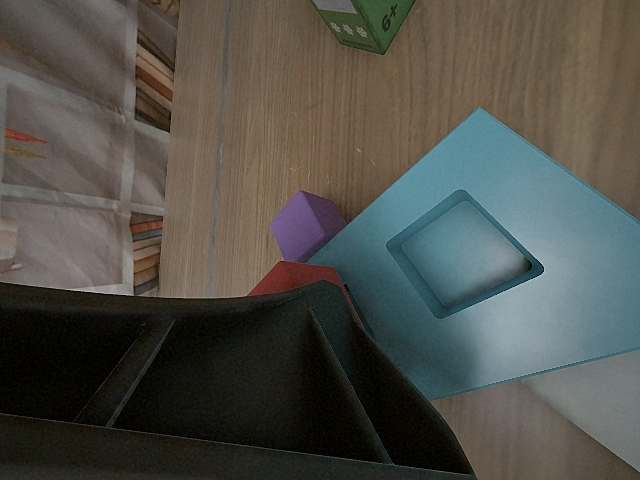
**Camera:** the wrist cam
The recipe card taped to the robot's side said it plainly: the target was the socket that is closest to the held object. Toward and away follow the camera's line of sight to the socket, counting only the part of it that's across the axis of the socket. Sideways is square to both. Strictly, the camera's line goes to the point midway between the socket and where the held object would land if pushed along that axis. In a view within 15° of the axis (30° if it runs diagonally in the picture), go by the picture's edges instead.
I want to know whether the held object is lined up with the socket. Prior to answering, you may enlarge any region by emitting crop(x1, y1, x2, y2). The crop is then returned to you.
crop(250, 210, 430, 390)
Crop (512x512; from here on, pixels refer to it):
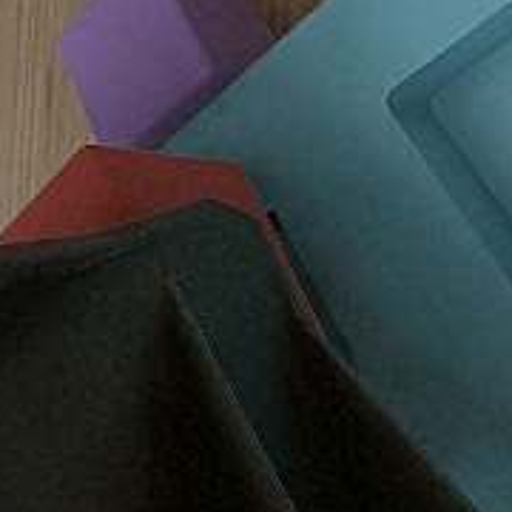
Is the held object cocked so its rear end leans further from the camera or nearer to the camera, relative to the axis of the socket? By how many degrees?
0°
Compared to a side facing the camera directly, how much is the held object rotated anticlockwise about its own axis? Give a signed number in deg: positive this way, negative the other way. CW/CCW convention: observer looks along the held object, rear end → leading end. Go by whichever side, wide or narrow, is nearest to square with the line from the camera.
21
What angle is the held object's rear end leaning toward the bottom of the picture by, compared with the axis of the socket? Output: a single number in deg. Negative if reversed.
-8
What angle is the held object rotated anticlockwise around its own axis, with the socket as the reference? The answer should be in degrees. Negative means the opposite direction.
2
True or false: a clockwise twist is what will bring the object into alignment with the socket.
True
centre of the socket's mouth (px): (240, 322)
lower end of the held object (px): (216, 296)
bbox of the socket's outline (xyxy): [142, 186, 373, 455]
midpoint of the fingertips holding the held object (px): (162, 288)
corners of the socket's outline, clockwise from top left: (142, 274), (261, 186), (373, 387), (220, 455)
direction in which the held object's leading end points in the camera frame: [0.68, 0.17, 0.72]
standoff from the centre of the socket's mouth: 6 mm
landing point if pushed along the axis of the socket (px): (234, 289)
